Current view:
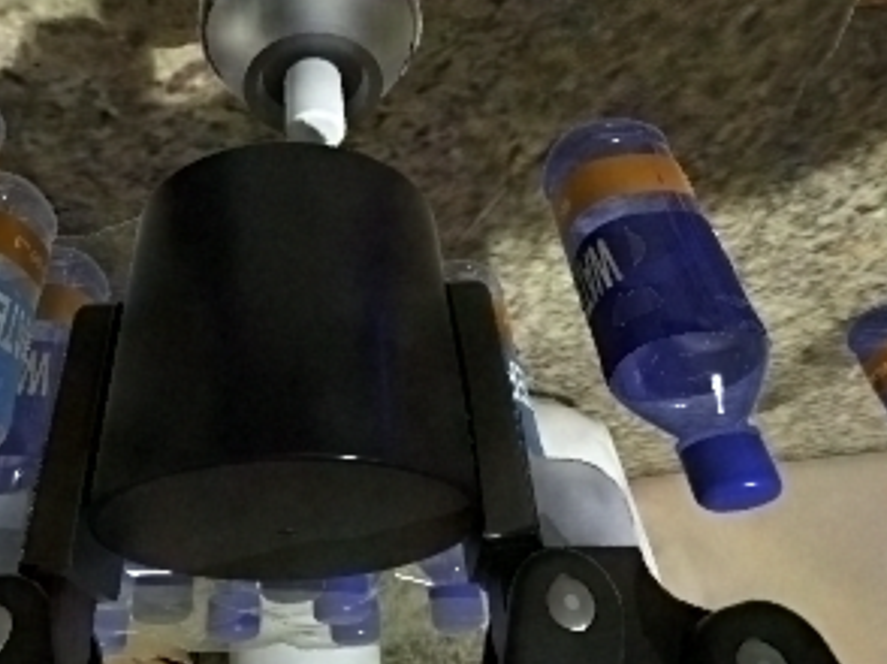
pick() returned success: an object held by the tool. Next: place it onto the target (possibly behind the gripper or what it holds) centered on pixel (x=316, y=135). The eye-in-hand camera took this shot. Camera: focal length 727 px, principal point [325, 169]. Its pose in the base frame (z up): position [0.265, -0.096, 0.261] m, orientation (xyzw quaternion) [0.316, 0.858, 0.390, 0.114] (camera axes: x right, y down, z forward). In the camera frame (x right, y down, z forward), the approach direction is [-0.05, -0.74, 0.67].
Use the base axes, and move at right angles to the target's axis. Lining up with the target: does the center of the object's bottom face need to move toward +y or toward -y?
+y

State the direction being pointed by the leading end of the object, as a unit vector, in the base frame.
[-0.01, 0.01, -1.00]

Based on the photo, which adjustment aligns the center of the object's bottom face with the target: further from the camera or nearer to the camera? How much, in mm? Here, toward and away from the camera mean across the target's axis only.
1 mm further

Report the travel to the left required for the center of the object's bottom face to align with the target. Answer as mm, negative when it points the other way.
-6

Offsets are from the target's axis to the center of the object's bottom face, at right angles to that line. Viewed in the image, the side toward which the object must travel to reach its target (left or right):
Right

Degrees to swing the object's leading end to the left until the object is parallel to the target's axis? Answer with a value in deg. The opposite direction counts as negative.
+0.8

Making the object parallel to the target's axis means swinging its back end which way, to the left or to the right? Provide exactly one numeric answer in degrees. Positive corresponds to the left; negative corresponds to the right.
-0.8

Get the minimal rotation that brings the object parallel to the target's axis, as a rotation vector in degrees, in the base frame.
[-1, -1, 0]

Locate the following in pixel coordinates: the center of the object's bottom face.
[288, 243]

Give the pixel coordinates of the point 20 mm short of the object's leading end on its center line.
[288, 347]

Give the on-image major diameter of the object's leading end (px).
298

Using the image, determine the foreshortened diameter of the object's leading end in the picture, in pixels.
178

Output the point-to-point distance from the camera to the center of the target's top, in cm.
14.6 cm

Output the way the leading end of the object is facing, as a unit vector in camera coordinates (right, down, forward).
[-0.04, -0.74, 0.67]

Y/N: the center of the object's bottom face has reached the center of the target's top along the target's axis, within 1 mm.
No

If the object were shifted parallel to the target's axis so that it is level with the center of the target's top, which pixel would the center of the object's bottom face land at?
[286, 132]
